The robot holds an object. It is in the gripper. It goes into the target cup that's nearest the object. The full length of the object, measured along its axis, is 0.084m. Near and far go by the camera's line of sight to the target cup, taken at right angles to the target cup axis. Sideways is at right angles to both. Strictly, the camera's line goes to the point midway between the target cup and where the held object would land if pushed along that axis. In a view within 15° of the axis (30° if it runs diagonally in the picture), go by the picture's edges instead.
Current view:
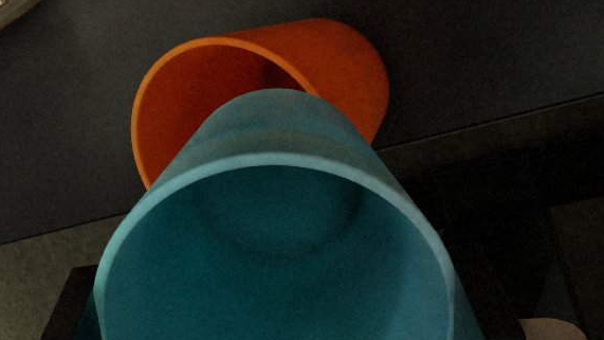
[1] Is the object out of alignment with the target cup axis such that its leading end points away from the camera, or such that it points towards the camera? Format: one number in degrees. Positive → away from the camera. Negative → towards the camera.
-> 18.7
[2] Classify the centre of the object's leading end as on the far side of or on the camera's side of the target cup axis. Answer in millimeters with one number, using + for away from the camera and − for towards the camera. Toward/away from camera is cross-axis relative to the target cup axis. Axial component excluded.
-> -20
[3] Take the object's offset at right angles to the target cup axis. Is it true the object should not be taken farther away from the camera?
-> No
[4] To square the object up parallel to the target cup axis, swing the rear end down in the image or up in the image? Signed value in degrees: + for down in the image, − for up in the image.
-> -15.7
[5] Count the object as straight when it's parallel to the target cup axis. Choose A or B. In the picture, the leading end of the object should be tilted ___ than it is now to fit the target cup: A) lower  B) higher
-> A
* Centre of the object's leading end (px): x=277, y=175
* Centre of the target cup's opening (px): x=230, y=155
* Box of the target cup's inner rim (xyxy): [136, 45, 334, 256]
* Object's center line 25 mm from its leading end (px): x=276, y=210
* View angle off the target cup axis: 34.9 degrees
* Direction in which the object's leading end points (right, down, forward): [0.05, -0.40, 0.92]
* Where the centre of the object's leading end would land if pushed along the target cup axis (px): x=298, y=157
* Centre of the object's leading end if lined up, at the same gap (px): x=206, y=172
